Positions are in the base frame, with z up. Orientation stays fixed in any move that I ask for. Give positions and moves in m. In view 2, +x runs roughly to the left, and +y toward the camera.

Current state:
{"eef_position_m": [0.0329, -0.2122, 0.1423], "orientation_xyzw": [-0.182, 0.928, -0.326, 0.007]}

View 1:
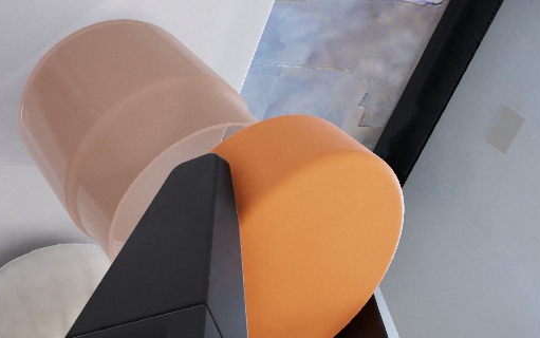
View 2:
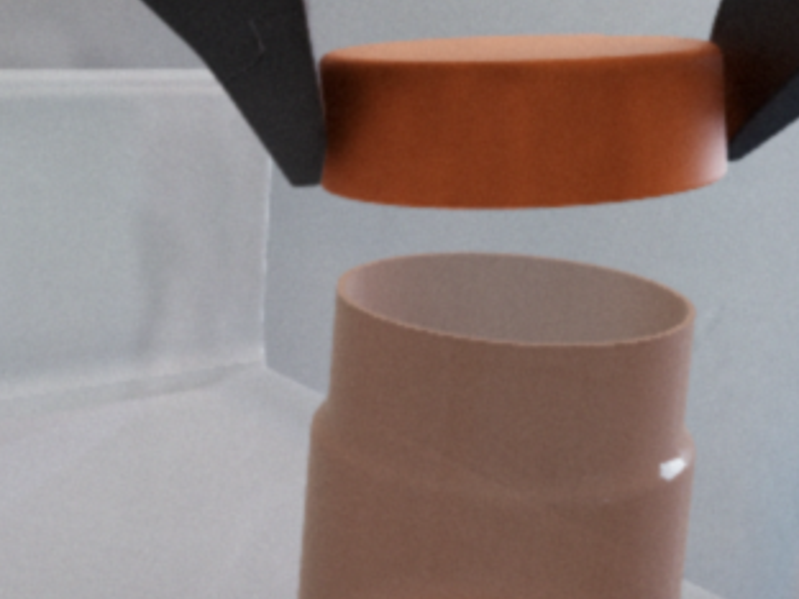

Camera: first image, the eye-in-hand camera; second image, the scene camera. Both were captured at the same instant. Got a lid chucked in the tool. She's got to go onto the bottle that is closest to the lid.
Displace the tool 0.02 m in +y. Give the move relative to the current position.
[0.0000, 0.0200, 0.0000]
